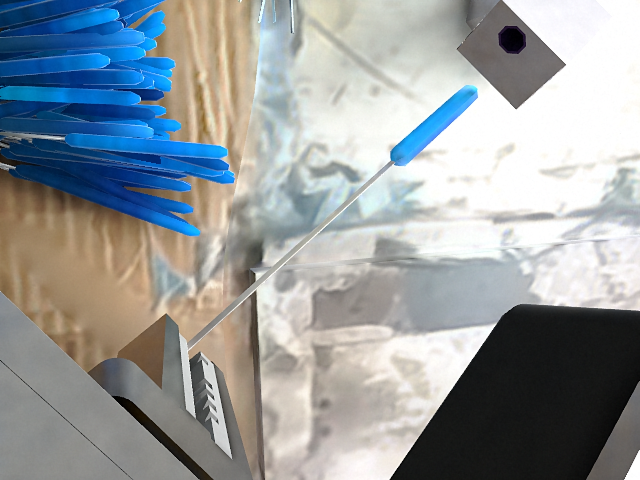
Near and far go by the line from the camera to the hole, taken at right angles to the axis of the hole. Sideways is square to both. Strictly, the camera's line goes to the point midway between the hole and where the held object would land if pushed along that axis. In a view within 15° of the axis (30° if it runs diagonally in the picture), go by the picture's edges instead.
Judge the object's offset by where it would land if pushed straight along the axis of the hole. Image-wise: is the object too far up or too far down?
Too far down
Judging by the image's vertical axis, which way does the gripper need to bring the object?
Up
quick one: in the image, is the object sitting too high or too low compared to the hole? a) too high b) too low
b
